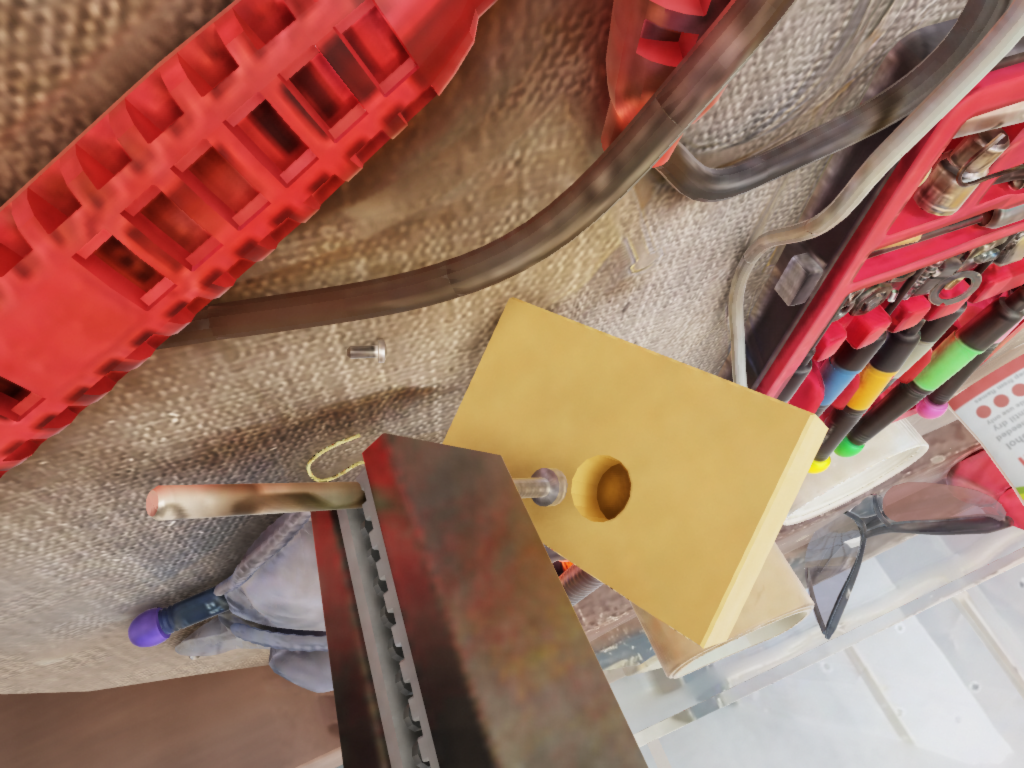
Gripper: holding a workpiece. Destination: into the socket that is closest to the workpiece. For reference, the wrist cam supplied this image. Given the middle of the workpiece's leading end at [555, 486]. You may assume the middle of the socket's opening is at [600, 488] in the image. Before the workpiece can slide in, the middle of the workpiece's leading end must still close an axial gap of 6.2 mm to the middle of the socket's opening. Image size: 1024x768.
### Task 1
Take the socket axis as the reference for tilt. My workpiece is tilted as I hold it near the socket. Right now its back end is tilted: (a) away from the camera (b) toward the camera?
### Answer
a
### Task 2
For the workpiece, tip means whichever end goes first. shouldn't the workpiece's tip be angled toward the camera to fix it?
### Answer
no
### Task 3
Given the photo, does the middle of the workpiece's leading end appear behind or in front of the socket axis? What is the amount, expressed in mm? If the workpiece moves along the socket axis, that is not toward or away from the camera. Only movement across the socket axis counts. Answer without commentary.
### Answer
behind, 6.4 mm
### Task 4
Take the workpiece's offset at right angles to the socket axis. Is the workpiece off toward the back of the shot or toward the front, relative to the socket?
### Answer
Toward the back
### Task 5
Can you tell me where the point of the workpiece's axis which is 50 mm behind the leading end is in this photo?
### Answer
[339, 495]
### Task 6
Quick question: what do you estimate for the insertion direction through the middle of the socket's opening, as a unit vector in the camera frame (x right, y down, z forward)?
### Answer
[0.54, 0.22, 0.82]
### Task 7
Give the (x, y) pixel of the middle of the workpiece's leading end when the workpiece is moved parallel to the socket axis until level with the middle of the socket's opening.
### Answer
[570, 489]
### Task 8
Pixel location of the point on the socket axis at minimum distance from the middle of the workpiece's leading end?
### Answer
[586, 485]
